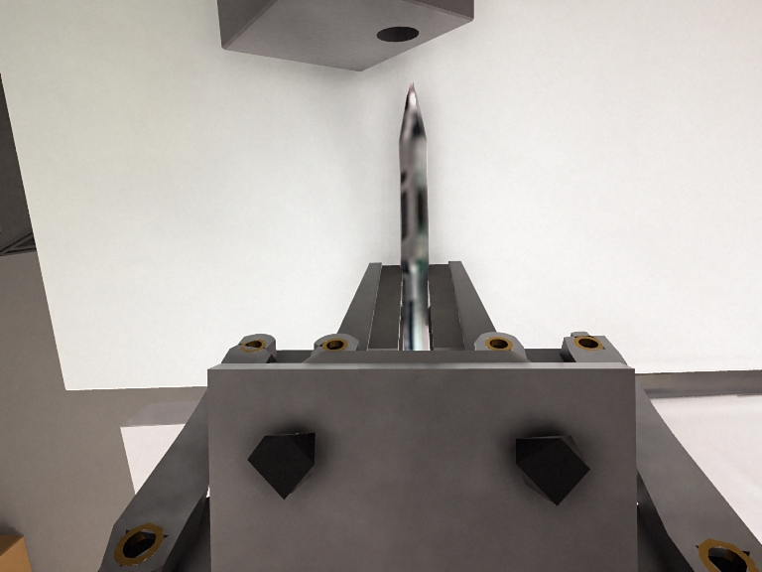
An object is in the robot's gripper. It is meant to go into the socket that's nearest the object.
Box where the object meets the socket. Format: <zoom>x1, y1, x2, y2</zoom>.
<zoom>310, 0, 490, 180</zoom>
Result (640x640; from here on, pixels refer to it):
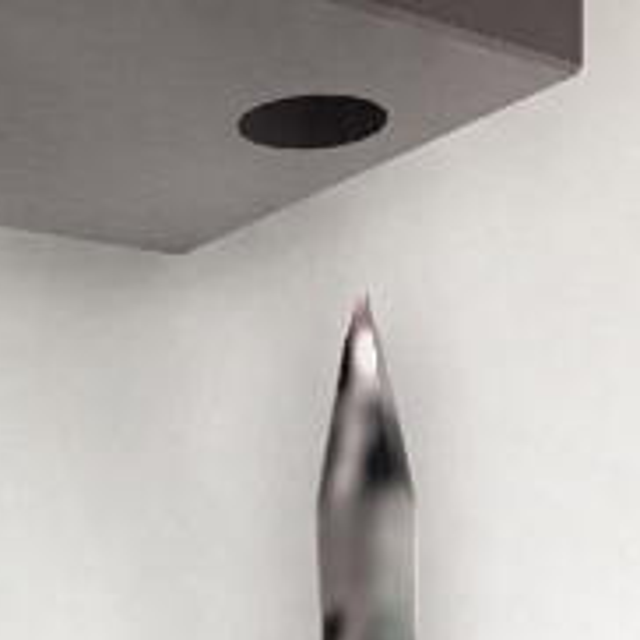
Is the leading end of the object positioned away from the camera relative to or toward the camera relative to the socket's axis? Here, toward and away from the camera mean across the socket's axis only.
away
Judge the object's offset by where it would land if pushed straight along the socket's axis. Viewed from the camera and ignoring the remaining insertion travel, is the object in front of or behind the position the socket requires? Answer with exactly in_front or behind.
behind
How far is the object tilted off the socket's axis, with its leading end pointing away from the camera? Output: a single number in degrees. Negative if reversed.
0
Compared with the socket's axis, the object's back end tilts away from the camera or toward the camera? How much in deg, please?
0 degrees
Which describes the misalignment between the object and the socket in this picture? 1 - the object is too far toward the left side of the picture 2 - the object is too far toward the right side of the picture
2
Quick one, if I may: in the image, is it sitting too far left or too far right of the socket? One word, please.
right
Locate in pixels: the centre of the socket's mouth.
(312, 123)
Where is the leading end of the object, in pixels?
(362, 293)
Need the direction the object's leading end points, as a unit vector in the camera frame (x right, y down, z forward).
[-0.03, -0.98, -0.19]
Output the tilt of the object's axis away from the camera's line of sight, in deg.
76 degrees
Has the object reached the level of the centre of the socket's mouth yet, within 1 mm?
no
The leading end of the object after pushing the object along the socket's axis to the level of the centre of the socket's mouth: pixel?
(359, 187)
